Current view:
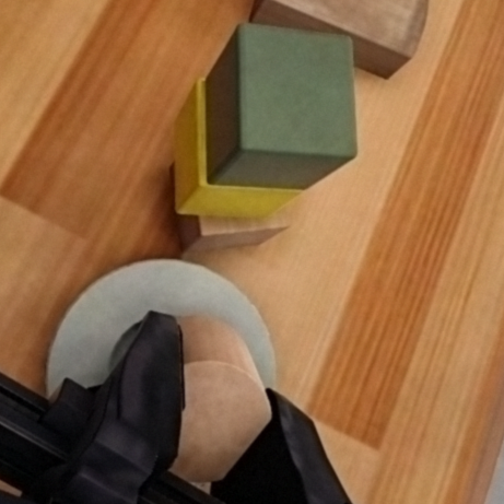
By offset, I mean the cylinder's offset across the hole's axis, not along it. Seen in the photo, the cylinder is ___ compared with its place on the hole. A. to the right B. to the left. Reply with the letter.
A
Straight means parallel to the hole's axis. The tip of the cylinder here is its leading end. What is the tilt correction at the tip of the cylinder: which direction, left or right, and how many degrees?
Left, 8°
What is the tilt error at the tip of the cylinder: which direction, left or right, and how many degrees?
Right, 8°
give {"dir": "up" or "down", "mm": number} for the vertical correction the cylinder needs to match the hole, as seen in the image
{"dir": "down", "mm": 1.3}
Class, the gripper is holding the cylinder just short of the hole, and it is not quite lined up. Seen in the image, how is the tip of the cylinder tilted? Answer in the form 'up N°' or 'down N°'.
up 25°
